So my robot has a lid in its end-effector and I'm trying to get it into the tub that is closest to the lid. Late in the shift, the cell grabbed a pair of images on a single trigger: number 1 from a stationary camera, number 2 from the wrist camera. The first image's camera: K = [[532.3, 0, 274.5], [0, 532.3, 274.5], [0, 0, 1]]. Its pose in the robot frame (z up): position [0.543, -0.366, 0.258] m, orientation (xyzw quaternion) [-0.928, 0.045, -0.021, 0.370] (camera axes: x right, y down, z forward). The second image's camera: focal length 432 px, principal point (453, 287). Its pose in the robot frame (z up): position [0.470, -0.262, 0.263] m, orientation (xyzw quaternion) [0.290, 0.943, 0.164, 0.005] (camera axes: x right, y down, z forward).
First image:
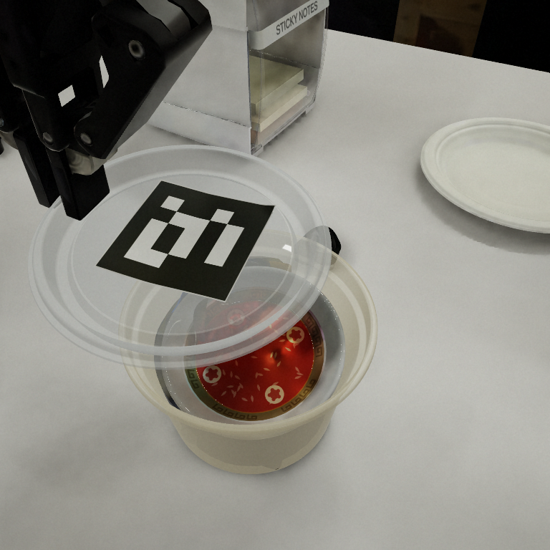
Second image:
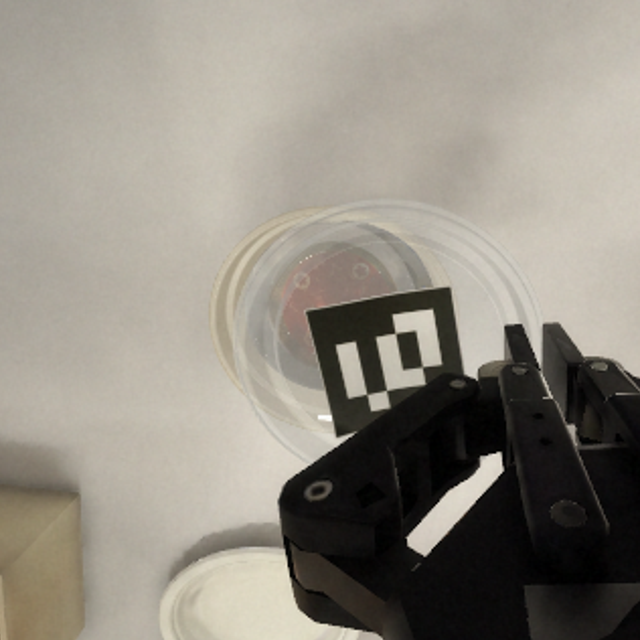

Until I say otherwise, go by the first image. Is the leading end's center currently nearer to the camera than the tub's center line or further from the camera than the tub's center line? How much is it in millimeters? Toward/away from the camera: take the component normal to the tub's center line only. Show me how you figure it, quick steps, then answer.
The first image: leading end at (185, 249), tub at (248, 312)
The second image: leading end at (393, 349), tub at (337, 330)
Let g be the gap along the axis, d the offset away from the first image's camera, and s the offset to the right in the first image
s ≈ -24.3 mm
In the first image it looks 27.4 mm out along the axis: 0.64 g + 0.77 d + 0.06 s = 27.4
In the second image it looks 23.1 mm across the axis (right is positive): 0.87 d - 0.48 s = 23.1
Solving: g = 29.3 mm, d = 13.1 mm
=> Further, 13.1 mm
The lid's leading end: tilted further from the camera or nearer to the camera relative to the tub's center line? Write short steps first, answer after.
Leading end at (185, 249)
10 mm back along its center line: (183, 233)
If it were straight, that would be at (182, 231)
The difference has a component of 1.1 px nearer to the camera
At about 1.64 px/mm, that's 1.1 / 1.64 = 0.7 mm
Its tail end leans asin(0.7 / 10) = 4° that way, so its leading end points further from the camera
=> Further
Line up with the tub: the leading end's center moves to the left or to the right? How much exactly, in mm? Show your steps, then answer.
Leading end at (185, 249), tub at (248, 312)
Gap along the axis ≈ 29.8 mm
Pushed straight in, it lands at (192, 296)
Its miss has a component of 54.0 px to the left
Scale that way ≈ 2.22 px/mm
Offset = 54.0 / 2.22 = 24.3 mm
=> Right, 24.3 mm
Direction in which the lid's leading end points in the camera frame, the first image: [-0.04, 0.64, 0.77]
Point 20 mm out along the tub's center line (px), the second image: (329, 350)
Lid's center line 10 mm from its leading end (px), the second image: (390, 360)
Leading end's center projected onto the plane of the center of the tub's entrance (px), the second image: (396, 321)
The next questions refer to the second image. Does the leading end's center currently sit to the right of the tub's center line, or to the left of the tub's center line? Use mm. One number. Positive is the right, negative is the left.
25.0
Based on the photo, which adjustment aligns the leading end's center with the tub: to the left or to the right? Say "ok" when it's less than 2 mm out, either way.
Left
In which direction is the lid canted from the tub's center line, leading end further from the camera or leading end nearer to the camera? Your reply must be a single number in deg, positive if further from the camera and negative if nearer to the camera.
1
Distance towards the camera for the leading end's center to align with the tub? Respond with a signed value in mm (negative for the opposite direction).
-11.7
